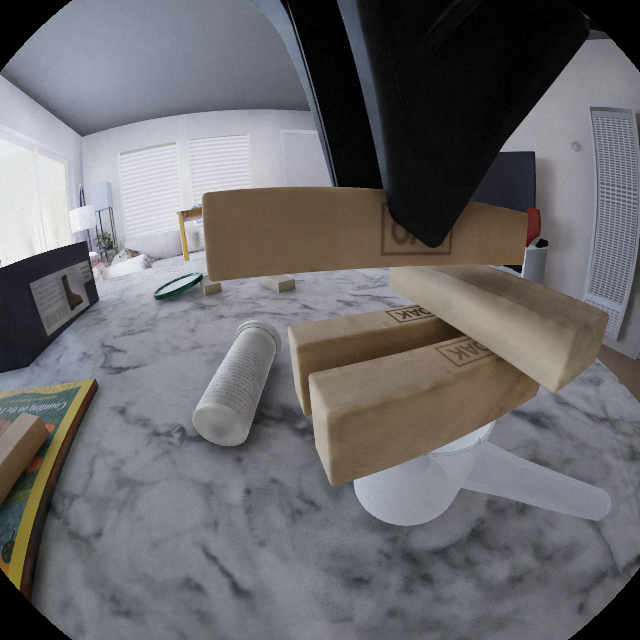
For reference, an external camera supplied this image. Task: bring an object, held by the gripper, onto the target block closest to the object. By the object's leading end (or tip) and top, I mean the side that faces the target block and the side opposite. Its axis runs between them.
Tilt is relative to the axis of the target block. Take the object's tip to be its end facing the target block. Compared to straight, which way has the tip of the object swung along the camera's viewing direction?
Toward the camera
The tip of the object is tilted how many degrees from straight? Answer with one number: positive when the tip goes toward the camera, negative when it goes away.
+2°
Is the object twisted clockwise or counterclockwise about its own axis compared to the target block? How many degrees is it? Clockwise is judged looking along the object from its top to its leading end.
0°
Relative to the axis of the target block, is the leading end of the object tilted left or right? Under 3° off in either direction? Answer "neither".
neither
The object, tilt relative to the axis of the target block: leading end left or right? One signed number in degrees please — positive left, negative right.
+2
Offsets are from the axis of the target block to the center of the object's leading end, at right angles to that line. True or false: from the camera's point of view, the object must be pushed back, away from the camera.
True
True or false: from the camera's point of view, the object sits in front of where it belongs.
True
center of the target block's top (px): [364, 321]
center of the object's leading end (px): [386, 256]
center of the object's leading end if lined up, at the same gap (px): [364, 249]
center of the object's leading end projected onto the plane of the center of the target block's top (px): [384, 339]
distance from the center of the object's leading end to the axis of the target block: 12 mm
